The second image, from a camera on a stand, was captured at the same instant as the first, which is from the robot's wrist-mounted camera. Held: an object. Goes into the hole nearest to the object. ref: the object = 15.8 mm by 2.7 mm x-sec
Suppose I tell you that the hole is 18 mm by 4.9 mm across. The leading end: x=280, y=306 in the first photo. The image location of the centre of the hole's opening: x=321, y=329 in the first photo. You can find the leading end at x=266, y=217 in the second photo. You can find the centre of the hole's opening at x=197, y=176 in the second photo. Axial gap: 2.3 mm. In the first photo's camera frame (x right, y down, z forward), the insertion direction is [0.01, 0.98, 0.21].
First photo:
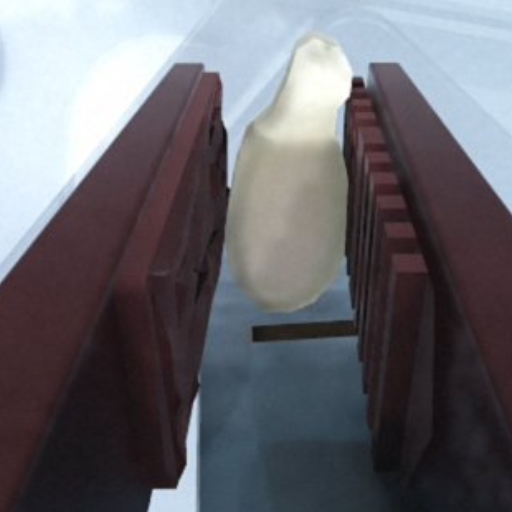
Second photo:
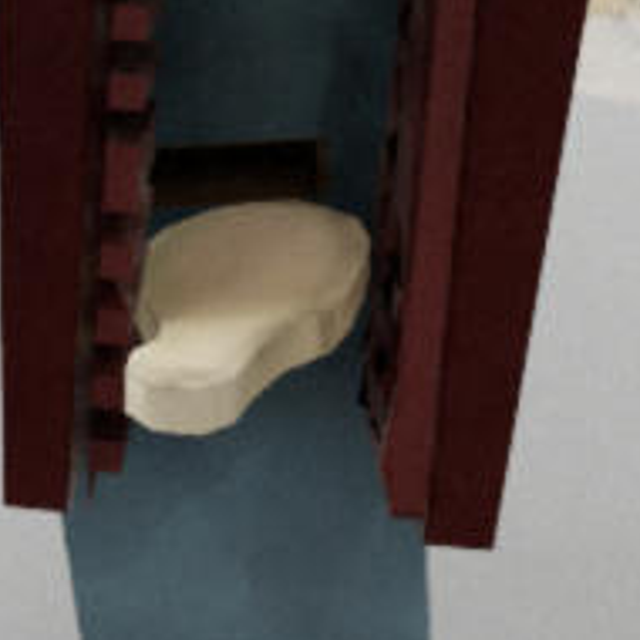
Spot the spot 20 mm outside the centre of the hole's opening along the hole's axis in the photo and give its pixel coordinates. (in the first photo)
x=322, y=176
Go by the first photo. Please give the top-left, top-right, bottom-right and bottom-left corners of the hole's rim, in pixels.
x=249, y=326, x=383, y=317, x=394, y=333, x=252, y=342
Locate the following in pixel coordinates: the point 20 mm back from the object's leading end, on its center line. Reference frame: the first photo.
x=300, y=163
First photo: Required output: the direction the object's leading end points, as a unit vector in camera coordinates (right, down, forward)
[-0.12, 0.92, 0.38]
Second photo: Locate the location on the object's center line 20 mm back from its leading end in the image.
x=227, y=315
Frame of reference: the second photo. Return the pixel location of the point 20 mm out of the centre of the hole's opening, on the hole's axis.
x=184, y=319
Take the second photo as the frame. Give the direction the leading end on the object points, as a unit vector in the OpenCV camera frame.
[0.28, -0.30, 0.91]
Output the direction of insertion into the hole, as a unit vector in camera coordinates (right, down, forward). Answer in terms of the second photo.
[0.16, -0.47, 0.87]
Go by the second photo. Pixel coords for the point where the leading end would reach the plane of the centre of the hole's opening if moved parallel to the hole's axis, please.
x=266, y=202
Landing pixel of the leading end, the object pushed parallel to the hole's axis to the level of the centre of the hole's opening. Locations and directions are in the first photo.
x=280, y=323
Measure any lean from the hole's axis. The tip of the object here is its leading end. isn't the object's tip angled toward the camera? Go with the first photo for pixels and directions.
no
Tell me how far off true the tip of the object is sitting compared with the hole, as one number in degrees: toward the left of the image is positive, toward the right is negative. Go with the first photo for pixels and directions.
7.6°
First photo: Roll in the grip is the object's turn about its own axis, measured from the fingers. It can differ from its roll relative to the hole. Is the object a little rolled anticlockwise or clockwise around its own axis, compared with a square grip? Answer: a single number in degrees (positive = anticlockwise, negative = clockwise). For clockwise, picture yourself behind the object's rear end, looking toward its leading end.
9.7
